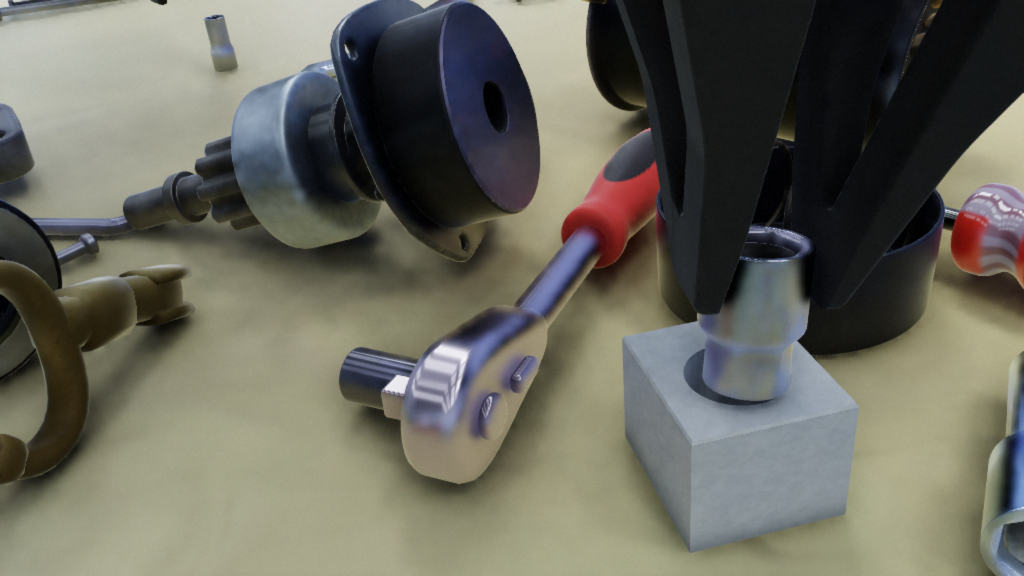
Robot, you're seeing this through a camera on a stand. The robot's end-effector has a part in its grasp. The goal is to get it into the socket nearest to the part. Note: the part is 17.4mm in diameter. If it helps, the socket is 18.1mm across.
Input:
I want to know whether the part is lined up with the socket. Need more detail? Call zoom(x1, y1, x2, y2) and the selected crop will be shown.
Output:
zoom(620, 180, 930, 490)
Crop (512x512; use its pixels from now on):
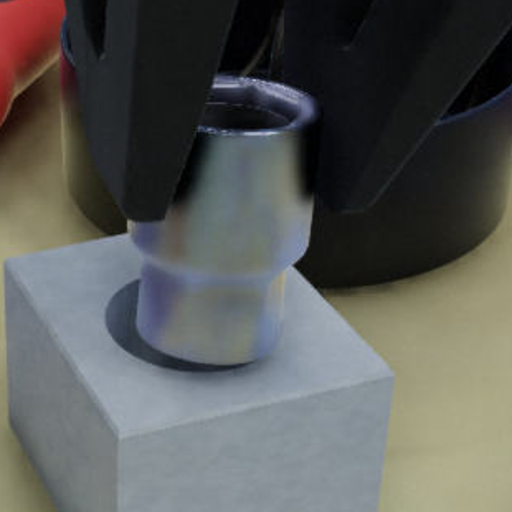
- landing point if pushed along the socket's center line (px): [207, 342]
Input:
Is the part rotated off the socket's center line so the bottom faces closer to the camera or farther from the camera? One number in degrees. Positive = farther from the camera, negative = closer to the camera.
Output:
-9
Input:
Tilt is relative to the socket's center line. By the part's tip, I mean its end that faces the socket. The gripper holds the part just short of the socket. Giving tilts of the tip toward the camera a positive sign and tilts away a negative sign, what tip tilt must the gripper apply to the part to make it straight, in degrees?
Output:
-9°
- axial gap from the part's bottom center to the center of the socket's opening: 1.4 mm
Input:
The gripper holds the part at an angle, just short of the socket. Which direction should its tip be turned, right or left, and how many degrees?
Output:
Right, 2 degrees
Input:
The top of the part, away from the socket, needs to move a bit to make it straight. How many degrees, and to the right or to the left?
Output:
2° to the left
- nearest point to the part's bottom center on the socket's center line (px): [193, 308]
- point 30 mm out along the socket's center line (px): [204, 61]
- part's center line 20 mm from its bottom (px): [224, 148]
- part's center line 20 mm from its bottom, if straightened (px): [216, 161]
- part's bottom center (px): [207, 331]
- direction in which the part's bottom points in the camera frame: [0.01, 0.93, 0.37]
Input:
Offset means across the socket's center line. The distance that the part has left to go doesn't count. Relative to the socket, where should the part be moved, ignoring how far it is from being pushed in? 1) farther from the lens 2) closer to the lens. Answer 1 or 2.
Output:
1
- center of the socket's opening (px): [192, 319]
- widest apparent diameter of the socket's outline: 178 px
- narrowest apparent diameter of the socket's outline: 101 px
